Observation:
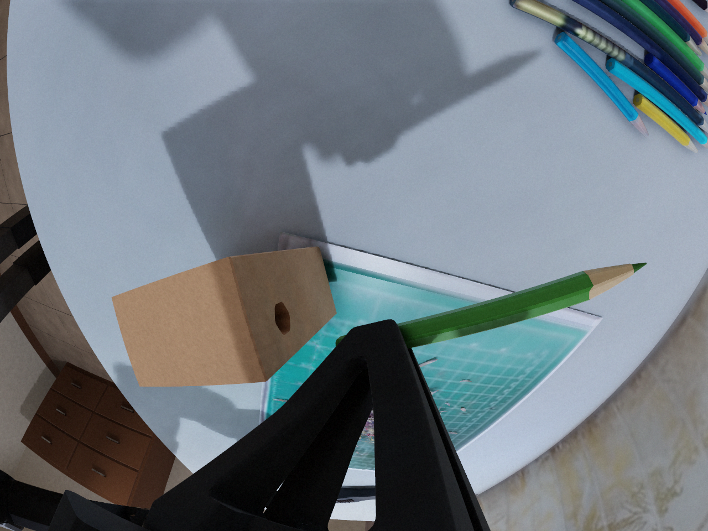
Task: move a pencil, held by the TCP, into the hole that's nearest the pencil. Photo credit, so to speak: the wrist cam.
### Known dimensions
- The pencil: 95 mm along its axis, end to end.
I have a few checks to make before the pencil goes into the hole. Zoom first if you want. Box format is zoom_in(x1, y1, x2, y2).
zoom_in(240, 240, 490, 490)
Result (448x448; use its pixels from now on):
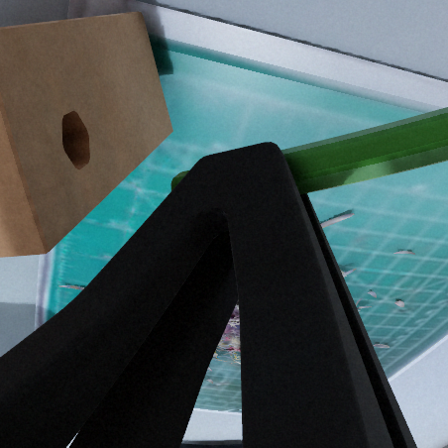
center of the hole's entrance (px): [76, 139]
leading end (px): [181, 193]
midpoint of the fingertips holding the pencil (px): [252, 170]
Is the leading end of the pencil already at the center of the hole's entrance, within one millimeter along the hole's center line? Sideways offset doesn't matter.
no
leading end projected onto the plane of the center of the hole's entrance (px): [105, 205]
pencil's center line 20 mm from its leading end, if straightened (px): [290, 173]
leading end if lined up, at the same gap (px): [154, 124]
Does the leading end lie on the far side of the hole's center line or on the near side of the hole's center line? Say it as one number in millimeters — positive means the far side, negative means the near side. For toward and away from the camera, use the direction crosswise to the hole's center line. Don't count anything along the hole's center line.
7
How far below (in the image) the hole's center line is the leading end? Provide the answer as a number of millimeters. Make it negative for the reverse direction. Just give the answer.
13
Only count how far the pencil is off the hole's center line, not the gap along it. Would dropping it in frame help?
No
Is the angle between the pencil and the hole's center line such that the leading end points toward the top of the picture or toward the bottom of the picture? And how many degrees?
1° down
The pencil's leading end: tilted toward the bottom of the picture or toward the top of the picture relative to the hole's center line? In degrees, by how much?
1° down
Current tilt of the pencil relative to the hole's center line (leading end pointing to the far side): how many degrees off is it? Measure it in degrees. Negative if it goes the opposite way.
14
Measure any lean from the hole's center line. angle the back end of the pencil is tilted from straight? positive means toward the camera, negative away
+14°
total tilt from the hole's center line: 14°
